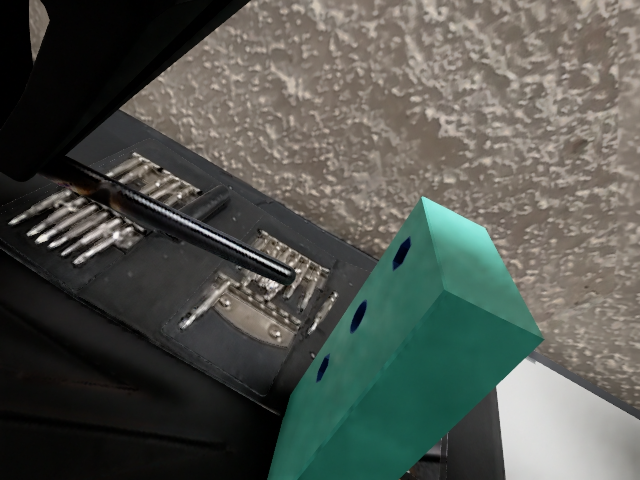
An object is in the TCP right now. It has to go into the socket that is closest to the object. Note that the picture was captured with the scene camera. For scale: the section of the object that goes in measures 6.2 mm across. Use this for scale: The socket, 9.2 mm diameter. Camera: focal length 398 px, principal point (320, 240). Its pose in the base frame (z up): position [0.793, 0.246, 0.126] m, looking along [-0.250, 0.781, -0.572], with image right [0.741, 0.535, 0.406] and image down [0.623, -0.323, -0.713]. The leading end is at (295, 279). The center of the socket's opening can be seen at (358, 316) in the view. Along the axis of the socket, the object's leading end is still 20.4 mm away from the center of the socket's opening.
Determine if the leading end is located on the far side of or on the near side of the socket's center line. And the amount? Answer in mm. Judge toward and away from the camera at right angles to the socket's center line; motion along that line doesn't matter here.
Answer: 1.8 mm to the near side

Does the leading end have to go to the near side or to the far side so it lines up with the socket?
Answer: Far side

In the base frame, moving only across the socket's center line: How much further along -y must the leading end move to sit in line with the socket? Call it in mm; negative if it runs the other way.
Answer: -0.2

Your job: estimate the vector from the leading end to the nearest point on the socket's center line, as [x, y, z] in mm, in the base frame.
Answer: [-0.1, 0.2, -2.5]

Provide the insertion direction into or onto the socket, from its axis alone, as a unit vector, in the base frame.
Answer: [0.91, 0.40, 0.00]

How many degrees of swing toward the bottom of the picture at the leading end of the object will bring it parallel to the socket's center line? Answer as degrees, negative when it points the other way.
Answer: 0.5

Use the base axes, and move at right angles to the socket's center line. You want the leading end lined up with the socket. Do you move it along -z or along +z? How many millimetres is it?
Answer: 2.5 mm -z

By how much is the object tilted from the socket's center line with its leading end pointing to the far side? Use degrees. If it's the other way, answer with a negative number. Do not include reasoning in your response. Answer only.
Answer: -1.0

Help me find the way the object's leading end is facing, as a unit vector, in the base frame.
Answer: [0.92, 0.40, 0.02]
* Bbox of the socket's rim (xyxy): [350, 301, 366, 331]
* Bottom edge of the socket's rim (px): (351, 331)
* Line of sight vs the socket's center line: 75.4°
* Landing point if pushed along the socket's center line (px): (362, 311)
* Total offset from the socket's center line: 2.5 mm
